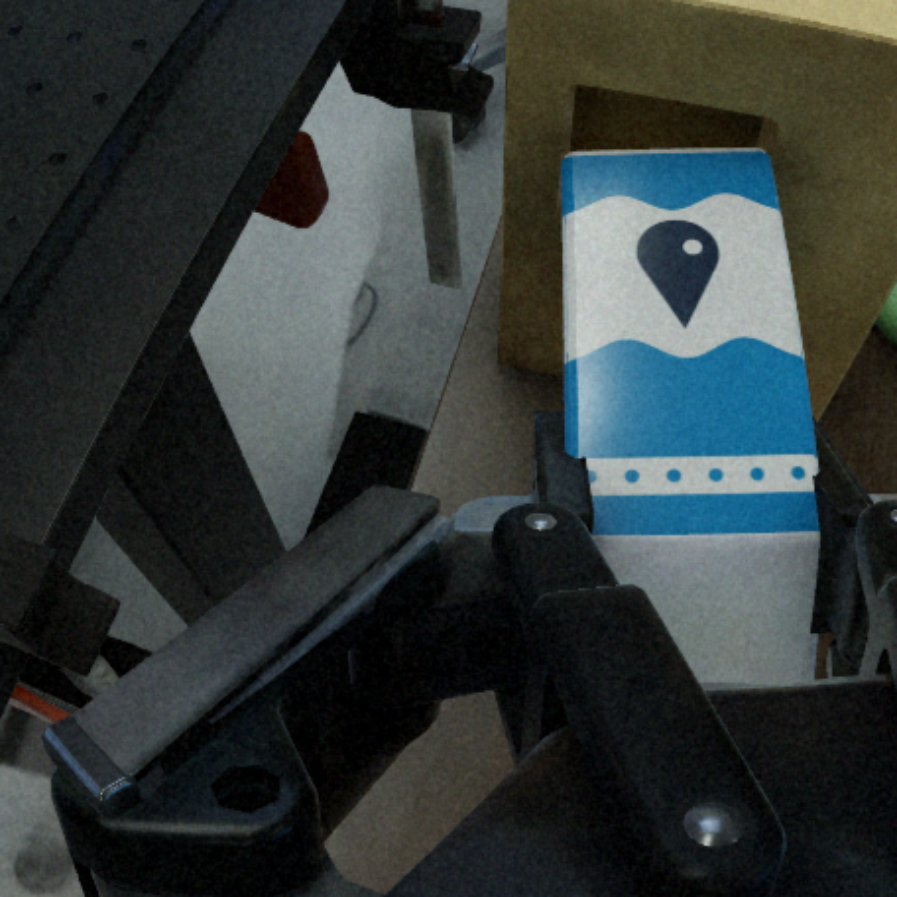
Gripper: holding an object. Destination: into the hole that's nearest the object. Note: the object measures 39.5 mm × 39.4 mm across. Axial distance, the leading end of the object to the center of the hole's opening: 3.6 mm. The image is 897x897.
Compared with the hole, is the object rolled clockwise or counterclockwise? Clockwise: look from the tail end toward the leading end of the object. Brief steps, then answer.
Across its leading end, its midline runs from (567, 214) to (757, 208)
Matched to the hole, that would run from (567, 206) to (755, 215)
So it's rolled about 7° counterclockwise
Answer: counterclockwise
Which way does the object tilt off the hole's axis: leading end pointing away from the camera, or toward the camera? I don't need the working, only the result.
toward
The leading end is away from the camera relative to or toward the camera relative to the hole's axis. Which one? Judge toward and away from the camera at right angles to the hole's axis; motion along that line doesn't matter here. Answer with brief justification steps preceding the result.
Leading end at (662, 210), hole at (660, 175)
Gap along the axis ≈ 3.6 mm
Pushed straight in, it lands at (664, 197)
Its miss has a component of 21.7 px away from the camera
Scale that way ≈ 3.45 px/mm
Offset = 21.7 / 3.45 = 6.3 mm
Answer: away
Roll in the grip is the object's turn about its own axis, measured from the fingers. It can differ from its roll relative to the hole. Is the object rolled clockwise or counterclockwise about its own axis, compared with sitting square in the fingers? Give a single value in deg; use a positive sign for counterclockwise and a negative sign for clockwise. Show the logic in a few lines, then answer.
Across its leading end, its midline runs from (567, 214) to (757, 208)
Square in the fingers, that would run from (567, 207) to (755, 214)
So it's rolled about 6° counterclockwise
Answer: +6
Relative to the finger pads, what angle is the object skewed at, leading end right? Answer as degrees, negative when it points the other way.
+1
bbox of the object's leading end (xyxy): [561, 141, 766, 271]
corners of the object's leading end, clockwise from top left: (561, 147), (766, 141), (747, 266), (571, 271)
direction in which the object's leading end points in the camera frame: [0.08, -0.84, 0.54]
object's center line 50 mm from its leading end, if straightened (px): (631, 427)
